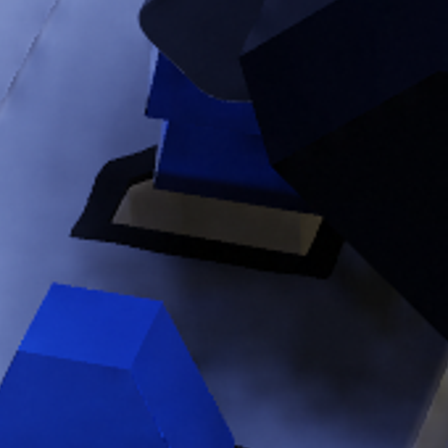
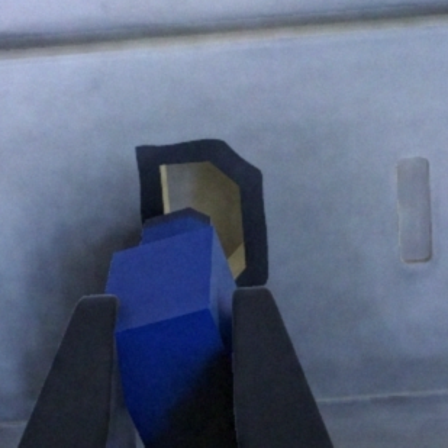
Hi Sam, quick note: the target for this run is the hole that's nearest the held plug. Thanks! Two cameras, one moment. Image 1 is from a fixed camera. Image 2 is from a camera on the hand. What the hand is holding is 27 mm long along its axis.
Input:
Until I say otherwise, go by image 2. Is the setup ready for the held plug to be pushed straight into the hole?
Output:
No. Tilt the held plug's rear end 12° closer to the camera, pivoting on its leading end. Shift the held plug 0.5 mm right and 2.9 mm closer to the camera. Then slide it straight in.
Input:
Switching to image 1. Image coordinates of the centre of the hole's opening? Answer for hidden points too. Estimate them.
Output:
[224, 207]
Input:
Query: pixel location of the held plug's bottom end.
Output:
[249, 173]
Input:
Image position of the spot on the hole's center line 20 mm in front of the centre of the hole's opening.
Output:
[217, 28]
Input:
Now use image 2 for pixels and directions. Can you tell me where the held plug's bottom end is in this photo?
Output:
[196, 267]
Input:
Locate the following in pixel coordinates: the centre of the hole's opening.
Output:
[202, 233]
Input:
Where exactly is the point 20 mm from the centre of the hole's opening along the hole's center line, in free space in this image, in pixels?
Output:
[200, 288]
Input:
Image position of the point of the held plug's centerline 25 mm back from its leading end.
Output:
[186, 395]
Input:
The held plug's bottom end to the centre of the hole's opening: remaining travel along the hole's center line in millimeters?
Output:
5.2 mm
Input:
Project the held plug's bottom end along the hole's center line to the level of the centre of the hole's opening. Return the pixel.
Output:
[197, 254]
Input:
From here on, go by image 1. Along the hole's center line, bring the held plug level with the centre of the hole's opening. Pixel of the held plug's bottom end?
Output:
[251, 218]
